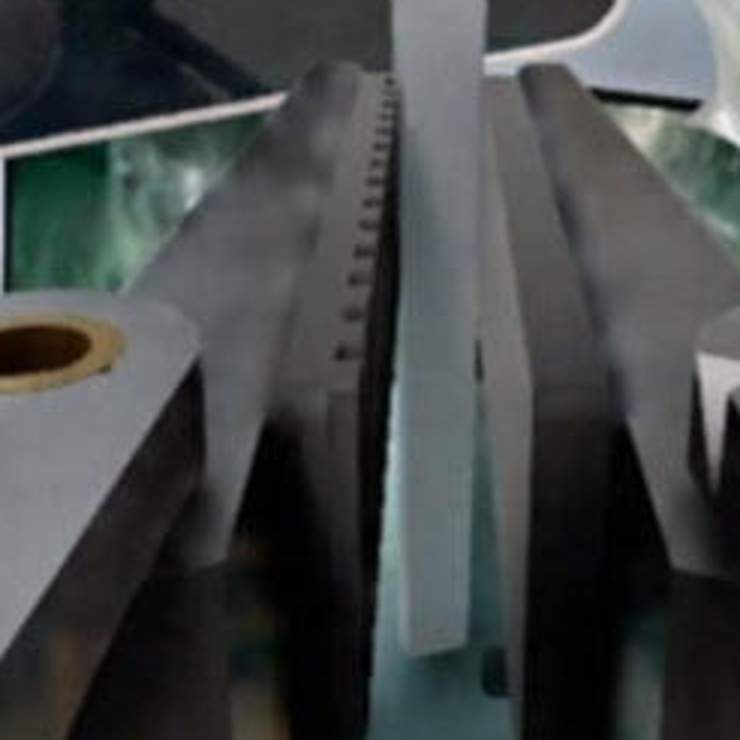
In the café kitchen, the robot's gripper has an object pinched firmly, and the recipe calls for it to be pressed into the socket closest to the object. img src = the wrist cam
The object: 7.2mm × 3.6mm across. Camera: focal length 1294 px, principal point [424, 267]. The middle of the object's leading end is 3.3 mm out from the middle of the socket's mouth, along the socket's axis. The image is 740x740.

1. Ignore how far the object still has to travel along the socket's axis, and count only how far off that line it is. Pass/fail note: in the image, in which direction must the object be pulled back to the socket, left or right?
Right
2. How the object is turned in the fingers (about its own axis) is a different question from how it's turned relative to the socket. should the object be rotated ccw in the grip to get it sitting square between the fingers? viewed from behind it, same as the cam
no
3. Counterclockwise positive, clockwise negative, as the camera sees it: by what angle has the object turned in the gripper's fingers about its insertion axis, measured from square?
17°
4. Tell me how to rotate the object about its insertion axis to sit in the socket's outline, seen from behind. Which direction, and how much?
Clockwise, 17 degrees
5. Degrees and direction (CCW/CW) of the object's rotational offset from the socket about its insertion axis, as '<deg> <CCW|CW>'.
17 CCW
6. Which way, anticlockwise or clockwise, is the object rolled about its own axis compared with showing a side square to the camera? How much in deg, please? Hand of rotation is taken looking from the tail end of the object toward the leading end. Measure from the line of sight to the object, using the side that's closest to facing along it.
anticlockwise, 18 degrees
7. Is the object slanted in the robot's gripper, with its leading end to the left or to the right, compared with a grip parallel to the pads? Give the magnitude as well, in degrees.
0 degrees
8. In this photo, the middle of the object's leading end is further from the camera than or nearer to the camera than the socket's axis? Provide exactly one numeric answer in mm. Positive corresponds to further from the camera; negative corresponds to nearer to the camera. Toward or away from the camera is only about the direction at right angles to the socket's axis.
0
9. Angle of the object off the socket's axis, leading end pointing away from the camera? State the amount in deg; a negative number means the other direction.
1
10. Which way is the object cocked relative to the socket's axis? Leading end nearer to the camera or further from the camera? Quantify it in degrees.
further, 1 degree
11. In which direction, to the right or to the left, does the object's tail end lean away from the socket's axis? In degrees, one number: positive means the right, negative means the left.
0
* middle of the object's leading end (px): [433, 643]
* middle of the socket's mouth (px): [529, 672]
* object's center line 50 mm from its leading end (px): [437, 259]
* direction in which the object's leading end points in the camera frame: [0.00, 0.84, 0.54]
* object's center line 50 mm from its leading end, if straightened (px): [440, 252]
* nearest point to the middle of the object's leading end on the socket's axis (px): [530, 651]
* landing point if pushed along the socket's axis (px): [433, 663]
